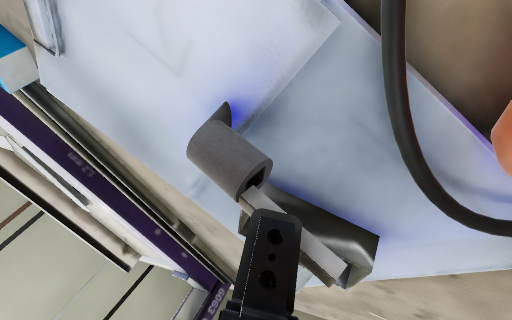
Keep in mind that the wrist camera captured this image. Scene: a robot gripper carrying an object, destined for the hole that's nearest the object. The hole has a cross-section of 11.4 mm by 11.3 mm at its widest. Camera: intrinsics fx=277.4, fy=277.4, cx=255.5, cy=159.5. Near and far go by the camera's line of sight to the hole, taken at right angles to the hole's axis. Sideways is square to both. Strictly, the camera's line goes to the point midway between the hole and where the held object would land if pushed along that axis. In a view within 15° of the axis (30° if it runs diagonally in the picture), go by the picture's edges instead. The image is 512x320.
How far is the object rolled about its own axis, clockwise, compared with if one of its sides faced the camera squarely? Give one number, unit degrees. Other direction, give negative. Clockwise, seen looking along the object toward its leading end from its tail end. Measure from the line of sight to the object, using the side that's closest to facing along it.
23.5

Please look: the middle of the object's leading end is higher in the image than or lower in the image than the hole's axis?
Lower

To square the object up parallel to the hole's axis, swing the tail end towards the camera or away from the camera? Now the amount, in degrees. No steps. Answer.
0.4 deg away

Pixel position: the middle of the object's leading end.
[246, 195]

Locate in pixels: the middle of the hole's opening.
[255, 181]

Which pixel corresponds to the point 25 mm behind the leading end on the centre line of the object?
[284, 229]

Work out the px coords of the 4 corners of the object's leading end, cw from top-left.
[239, 196], [253, 184], [252, 194], [238, 206]

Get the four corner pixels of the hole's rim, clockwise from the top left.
[247, 182], [263, 168], [261, 181], [246, 194]

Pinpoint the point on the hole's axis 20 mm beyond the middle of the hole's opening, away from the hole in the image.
[286, 207]

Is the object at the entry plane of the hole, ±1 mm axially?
Yes

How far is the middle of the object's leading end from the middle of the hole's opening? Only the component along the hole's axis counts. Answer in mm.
0.4 mm

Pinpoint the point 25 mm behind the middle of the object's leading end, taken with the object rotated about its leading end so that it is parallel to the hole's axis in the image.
[285, 229]

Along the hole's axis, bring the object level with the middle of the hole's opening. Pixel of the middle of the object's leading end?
[245, 195]
